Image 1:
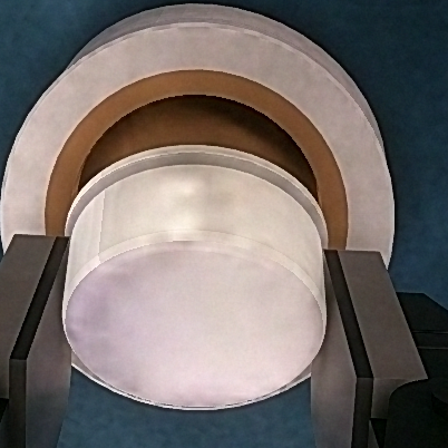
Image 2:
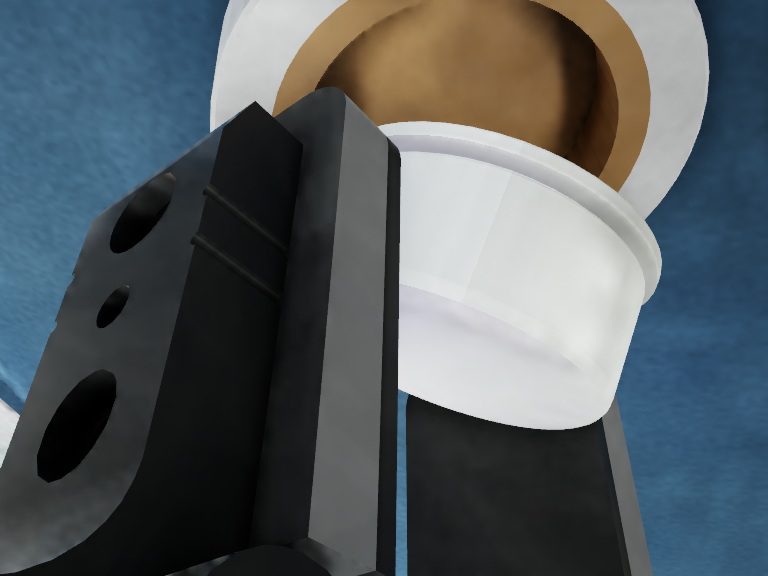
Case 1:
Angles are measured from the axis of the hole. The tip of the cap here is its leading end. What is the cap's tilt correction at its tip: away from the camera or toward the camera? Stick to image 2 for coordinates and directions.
The tip needs 16° away from the camera.

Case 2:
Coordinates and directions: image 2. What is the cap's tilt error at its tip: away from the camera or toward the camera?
The tip is off by 16° toward the camera.

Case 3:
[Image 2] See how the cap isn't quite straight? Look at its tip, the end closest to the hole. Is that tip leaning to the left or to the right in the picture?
Right

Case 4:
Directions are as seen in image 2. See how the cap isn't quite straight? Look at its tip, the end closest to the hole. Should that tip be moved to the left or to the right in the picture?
Left

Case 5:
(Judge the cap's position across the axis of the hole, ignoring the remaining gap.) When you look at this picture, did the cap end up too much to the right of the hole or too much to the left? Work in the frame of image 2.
right

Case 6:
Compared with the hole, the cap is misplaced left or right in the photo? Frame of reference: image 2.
Right

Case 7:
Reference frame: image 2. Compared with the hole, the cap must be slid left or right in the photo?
Left
